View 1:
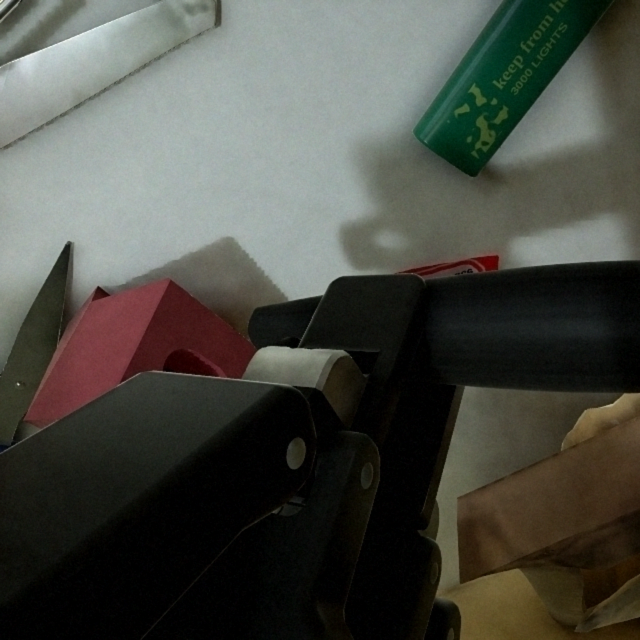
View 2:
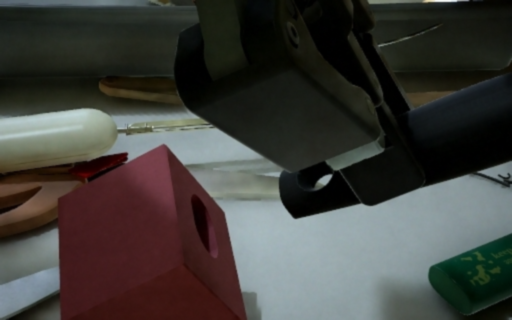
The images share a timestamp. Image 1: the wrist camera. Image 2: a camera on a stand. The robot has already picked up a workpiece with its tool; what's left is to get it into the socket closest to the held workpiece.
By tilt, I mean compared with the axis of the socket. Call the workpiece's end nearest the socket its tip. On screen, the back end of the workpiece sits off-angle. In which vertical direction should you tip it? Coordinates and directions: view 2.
Up
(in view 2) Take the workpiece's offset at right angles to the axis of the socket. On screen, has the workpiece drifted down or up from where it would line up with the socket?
Down
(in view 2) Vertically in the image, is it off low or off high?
Low
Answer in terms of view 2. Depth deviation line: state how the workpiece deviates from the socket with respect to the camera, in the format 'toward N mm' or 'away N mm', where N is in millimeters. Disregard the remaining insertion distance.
away 10 mm
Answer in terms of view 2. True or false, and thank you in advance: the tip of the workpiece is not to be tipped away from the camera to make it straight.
True
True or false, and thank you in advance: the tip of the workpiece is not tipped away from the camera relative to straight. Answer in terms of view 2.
False
